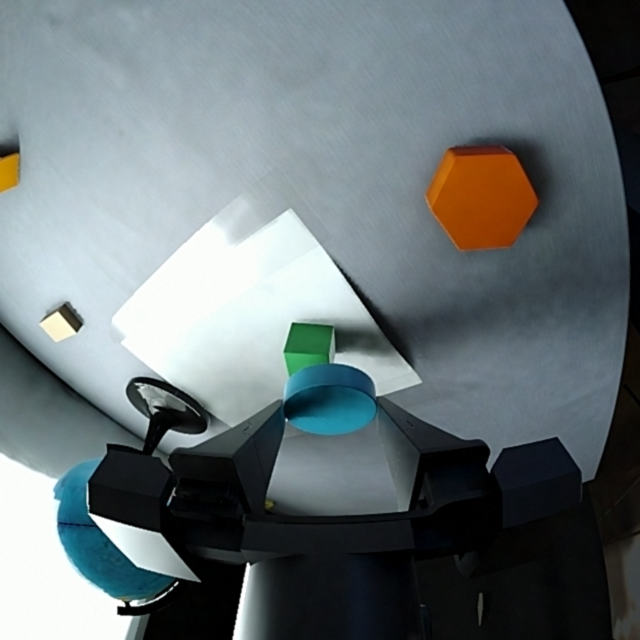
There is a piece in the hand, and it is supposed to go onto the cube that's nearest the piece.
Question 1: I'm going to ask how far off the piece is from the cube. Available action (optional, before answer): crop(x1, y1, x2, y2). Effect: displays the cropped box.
crop(240, 290, 390, 440)
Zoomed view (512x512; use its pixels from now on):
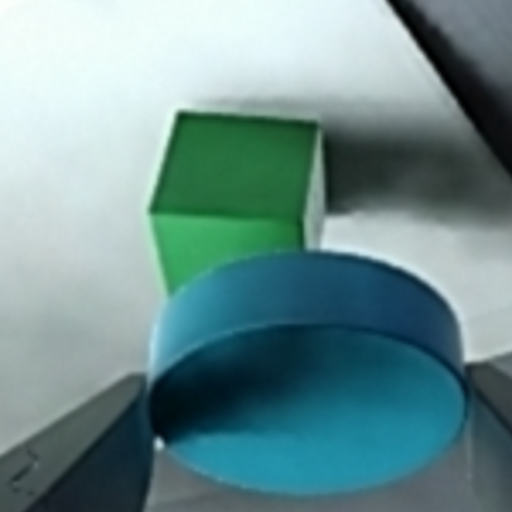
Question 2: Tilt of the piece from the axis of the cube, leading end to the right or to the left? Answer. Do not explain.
left
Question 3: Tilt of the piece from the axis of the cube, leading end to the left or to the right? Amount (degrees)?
left, 7°
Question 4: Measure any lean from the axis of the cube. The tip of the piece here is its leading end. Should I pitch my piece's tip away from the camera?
No.
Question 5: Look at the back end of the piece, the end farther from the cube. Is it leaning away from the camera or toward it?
Toward it
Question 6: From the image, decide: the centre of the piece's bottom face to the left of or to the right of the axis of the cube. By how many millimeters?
right, 15.1 mm
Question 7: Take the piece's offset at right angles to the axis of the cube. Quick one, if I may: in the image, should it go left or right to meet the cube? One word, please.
left
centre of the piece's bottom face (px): (307, 347)
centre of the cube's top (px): (231, 269)
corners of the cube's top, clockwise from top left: (143, 212), (305, 222), (312, 320), (166, 309)
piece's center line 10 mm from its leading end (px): (307, 397)
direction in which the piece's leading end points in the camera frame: [0.02, -0.66, 0.75]
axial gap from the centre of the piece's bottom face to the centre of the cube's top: 13.4 mm
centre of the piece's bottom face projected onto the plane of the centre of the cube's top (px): (316, 284)
